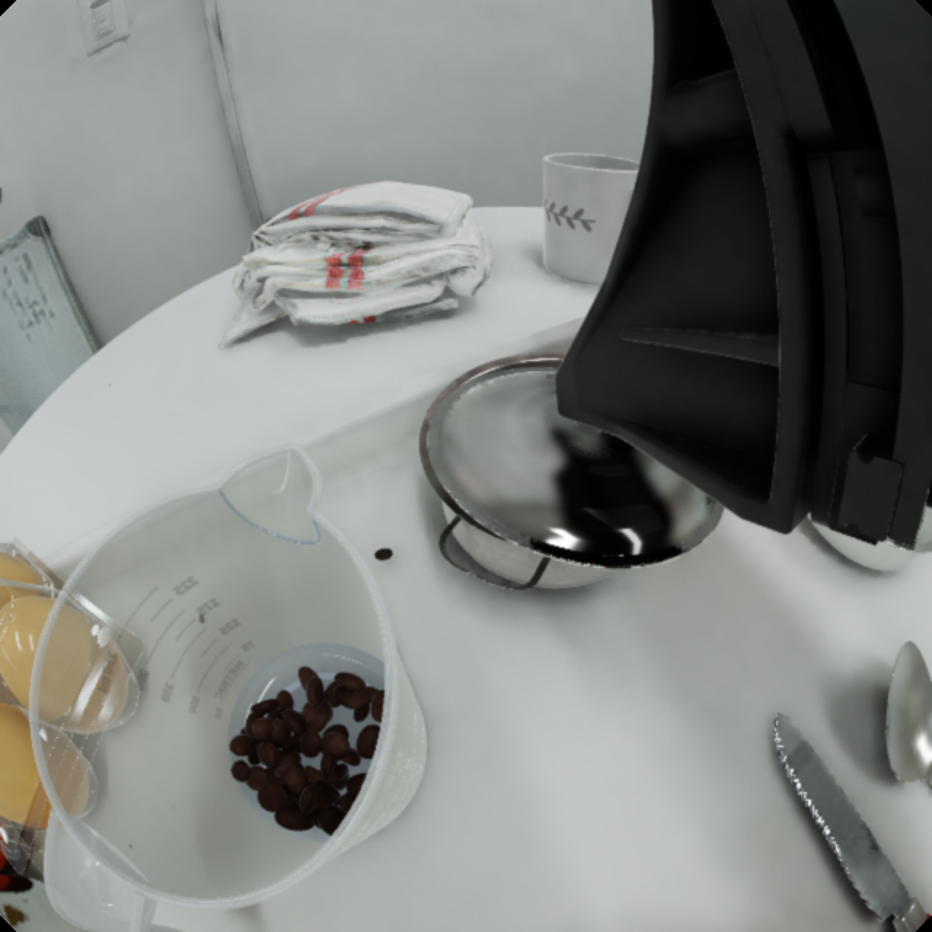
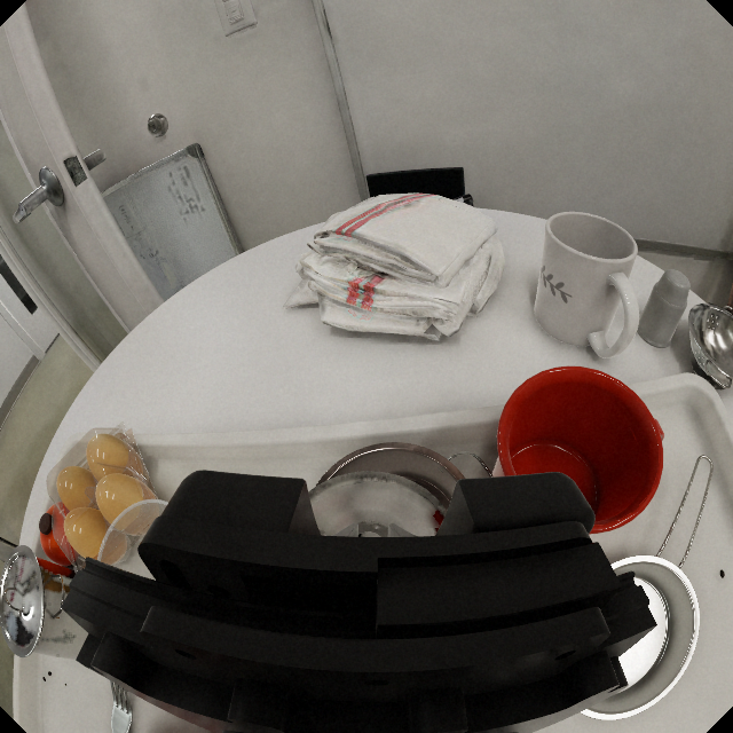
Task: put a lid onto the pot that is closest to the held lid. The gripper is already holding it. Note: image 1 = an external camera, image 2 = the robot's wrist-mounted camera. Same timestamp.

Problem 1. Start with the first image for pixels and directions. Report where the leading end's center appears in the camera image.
(583, 444)
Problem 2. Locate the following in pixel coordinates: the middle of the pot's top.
(558, 430)
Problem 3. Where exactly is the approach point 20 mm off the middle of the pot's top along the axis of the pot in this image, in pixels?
(562, 386)
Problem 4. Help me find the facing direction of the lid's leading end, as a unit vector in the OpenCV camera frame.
[-0.06, 0.76, 0.65]
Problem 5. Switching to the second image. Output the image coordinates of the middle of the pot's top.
(388, 520)
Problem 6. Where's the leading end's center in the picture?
(368, 553)
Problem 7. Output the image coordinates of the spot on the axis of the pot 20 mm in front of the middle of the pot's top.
(382, 511)
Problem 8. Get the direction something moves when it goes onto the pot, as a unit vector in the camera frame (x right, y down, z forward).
[0.19, 0.63, 0.75]
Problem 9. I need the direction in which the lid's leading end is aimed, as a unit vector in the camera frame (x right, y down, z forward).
[0.01, 0.68, 0.73]
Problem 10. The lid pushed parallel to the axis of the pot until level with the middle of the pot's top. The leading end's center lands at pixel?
(373, 557)
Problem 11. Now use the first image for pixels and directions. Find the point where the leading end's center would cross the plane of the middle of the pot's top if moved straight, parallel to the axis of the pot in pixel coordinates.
(577, 477)
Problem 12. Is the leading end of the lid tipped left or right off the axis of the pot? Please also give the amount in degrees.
Left, 5°
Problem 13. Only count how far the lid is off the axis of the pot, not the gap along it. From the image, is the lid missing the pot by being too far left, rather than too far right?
No
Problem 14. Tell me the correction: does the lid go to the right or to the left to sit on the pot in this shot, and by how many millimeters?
To the left, 9 millimeters
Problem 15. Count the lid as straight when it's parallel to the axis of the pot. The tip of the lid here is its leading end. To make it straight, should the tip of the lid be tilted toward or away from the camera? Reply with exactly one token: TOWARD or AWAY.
AWAY
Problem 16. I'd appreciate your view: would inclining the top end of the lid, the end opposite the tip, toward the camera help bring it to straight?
Yes
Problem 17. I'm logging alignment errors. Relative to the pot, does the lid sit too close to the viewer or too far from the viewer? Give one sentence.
It sits too close to the viewer.
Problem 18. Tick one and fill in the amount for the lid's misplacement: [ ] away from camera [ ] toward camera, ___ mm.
Toward camera, 20 mm
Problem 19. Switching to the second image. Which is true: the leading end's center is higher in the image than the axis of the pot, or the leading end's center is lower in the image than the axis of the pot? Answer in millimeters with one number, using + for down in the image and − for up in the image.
21
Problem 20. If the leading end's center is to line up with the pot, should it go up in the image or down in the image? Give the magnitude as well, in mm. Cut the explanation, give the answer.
Up, 21 mm
